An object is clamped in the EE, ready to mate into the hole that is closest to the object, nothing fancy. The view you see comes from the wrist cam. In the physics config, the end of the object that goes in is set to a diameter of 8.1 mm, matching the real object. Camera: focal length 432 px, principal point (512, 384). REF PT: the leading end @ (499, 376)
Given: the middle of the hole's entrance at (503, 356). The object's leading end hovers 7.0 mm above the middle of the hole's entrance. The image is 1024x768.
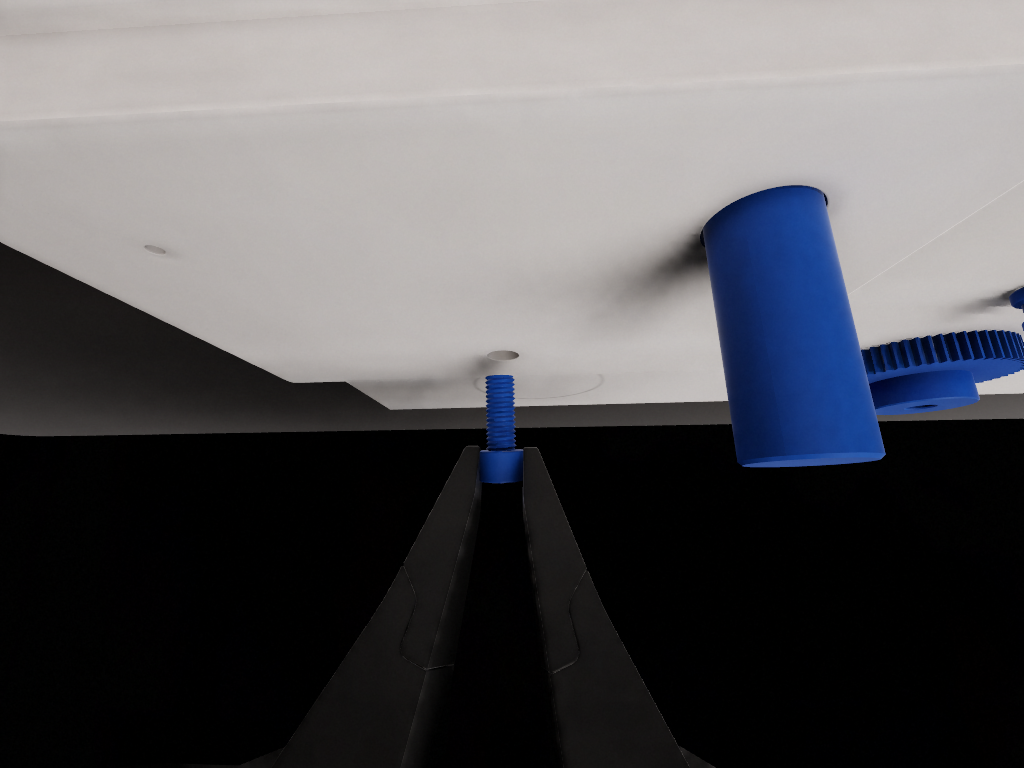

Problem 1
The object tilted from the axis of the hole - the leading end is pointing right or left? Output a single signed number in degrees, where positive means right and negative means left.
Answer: -1
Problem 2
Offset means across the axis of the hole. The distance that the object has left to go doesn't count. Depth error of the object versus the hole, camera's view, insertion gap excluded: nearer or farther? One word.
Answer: nearer
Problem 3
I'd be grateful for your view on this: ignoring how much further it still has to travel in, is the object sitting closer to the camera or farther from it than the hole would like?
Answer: closer
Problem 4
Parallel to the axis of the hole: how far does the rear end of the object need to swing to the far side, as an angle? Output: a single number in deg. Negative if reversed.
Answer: -9
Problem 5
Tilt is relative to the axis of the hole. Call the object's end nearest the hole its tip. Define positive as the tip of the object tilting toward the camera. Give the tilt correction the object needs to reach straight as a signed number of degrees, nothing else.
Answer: -9
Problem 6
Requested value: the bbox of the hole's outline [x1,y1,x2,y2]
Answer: [487, 350, 518, 360]
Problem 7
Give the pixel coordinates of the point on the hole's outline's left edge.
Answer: (487, 356)
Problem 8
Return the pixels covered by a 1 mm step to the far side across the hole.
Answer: 1.1
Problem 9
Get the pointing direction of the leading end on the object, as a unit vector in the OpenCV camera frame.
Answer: [-0.02, -0.99, 0.10]
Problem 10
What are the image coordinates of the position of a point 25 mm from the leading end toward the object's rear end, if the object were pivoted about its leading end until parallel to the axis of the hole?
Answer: (500, 468)
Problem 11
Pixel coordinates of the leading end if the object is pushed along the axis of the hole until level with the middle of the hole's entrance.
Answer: (499, 352)
